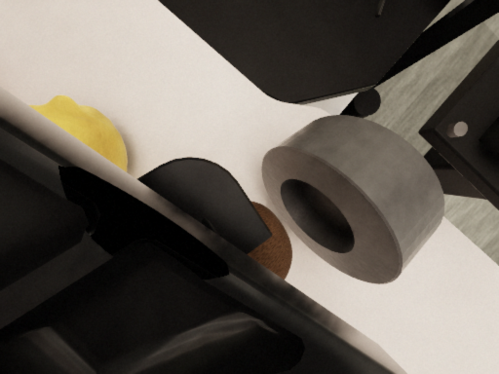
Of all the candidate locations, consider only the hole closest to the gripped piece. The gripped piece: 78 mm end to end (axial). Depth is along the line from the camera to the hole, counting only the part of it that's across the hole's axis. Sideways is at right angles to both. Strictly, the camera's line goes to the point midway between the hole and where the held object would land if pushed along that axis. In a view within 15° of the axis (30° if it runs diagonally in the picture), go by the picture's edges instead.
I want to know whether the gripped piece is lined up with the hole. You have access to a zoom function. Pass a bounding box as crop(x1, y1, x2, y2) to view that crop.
crop(250, 150, 420, 320)
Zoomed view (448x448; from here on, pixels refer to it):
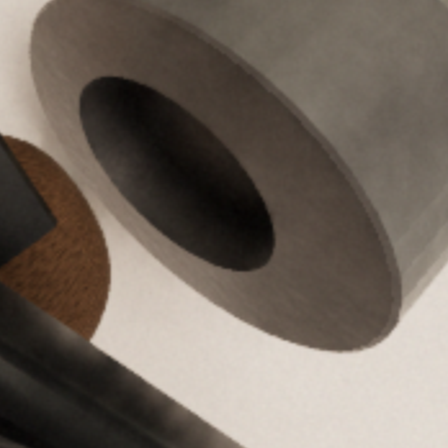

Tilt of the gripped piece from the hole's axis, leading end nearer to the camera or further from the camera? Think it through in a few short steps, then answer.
If it were straight, the gripped piece would be seen about 73° from end-on
It's seen about 79° from end-on
Its rear end leans 79 - 73 = 6° further from the camera, so its leading end points nearer to the camera
Answer: Nearer

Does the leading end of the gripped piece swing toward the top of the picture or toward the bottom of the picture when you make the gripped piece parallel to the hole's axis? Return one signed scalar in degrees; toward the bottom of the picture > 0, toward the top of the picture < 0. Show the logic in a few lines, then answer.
Leading end at (78, 196)
10 mm back along its center line: (39, 221)
If it were straight, that would be at (43, 225)
The difference has a component of 5.8 px toward the top of the picture
At about 4.92 px/mm, that's 5.8 / 4.92 = 1.2 mm
Its rear end leans asin(1.2 / 10) = 7° that way, so its leading end points toward the bottom of the picture
Answer: -7
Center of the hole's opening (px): (160, 174)
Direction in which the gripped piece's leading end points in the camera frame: [0.85, -0.51, 0.15]
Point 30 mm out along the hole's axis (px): (62, 261)
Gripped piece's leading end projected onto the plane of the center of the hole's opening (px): (141, 144)
